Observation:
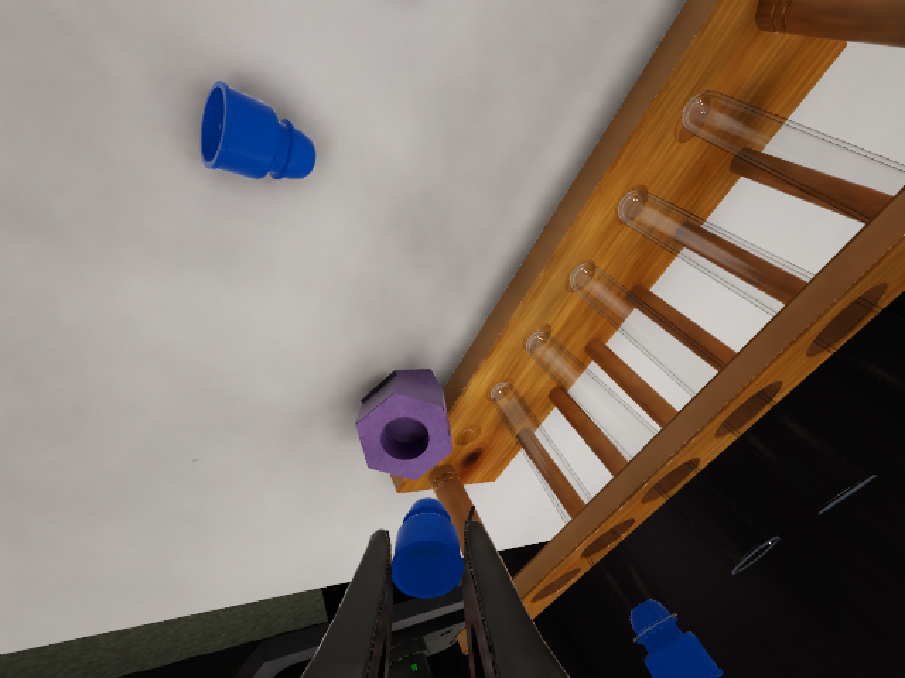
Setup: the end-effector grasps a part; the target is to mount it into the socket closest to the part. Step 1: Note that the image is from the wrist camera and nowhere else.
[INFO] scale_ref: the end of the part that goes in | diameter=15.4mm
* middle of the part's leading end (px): (427,508)
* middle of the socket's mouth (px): (404,438)
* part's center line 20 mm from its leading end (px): (427,570)
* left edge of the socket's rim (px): (380,437)
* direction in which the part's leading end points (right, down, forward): [-0.06, -0.29, 0.96]

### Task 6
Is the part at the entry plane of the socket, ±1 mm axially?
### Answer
no
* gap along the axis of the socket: 40.1 mm
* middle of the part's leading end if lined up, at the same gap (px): (396,517)
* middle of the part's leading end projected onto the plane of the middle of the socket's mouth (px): (427,432)

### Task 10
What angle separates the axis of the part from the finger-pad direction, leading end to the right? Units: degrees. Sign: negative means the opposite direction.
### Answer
0.1

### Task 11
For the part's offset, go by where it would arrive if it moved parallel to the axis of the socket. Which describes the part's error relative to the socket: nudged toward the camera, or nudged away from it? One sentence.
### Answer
It's nudged toward the camera.

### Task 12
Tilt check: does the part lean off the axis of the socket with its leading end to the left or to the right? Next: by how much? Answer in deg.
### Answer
left, 0.2°

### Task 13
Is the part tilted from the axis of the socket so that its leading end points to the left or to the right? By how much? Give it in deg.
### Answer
left, 0.2°
